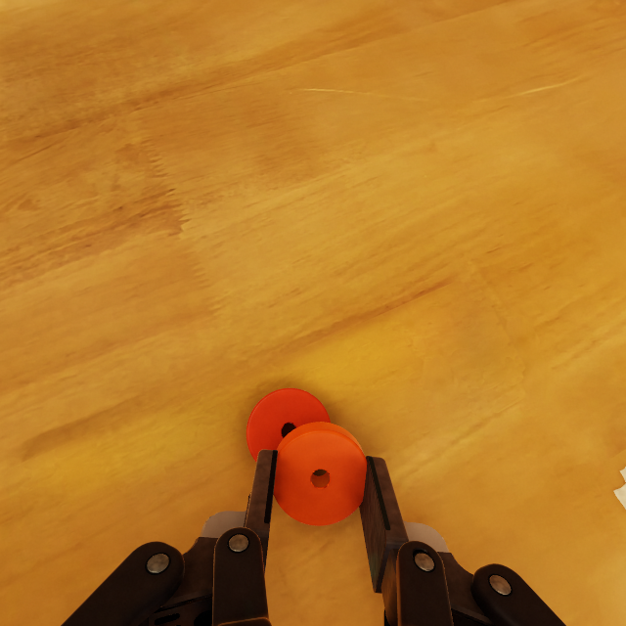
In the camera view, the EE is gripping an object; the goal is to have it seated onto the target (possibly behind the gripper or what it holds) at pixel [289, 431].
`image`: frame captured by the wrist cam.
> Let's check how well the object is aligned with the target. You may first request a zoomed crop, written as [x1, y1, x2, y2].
[250, 360, 490, 600]
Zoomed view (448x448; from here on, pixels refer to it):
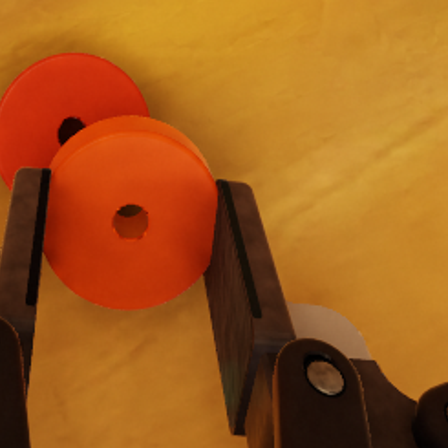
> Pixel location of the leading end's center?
(128, 199)
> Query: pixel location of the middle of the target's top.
(73, 133)
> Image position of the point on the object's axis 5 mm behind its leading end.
(129, 211)
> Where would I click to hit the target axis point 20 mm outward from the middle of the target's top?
(80, 137)
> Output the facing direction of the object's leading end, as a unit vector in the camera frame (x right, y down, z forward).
[-0.05, -0.05, 1.00]
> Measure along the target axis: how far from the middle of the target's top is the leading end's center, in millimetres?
Unclear when looking along the axis: about 3 to 21 mm. A look from the side would settle it.
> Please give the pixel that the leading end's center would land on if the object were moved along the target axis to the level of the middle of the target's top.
(121, 194)
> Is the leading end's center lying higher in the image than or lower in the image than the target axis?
lower
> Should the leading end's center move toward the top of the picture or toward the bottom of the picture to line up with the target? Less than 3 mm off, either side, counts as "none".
up
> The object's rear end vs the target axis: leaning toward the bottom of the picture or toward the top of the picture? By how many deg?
down, 18.6°
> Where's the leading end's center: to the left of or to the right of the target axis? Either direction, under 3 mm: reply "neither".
right
